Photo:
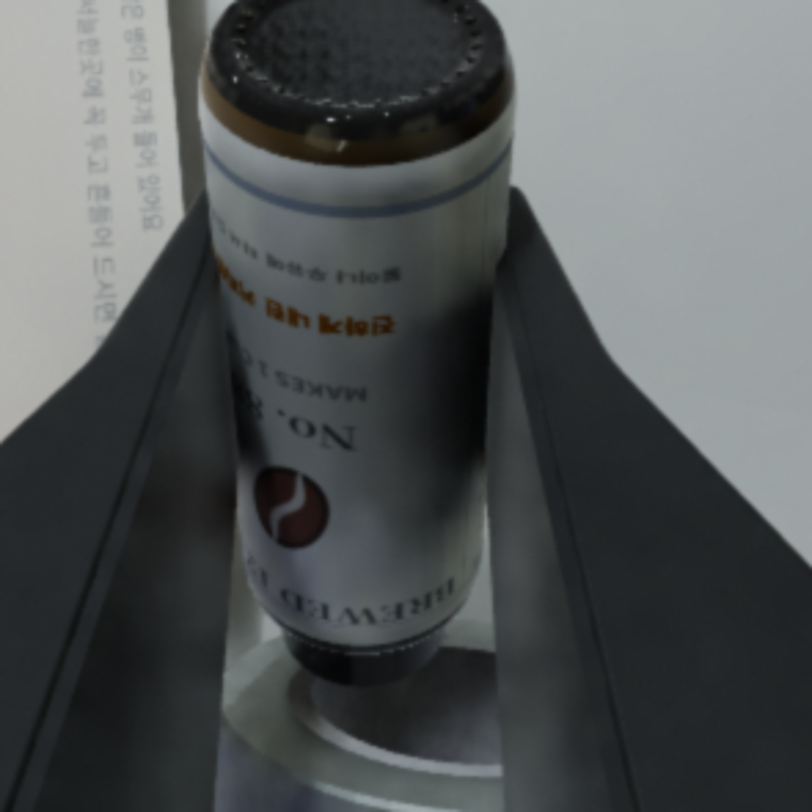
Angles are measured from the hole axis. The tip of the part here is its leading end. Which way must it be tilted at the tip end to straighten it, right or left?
left
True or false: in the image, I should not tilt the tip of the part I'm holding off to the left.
False
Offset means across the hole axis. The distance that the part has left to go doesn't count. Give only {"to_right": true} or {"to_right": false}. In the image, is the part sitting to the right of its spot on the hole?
{"to_right": false}
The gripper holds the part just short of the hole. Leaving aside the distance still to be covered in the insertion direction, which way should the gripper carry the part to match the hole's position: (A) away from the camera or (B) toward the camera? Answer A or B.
B
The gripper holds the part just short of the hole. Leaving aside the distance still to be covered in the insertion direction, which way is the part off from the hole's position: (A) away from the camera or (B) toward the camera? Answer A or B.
A
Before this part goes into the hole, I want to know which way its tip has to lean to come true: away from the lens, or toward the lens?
Toward the lens
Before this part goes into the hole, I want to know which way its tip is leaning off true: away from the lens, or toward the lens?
Away from the lens
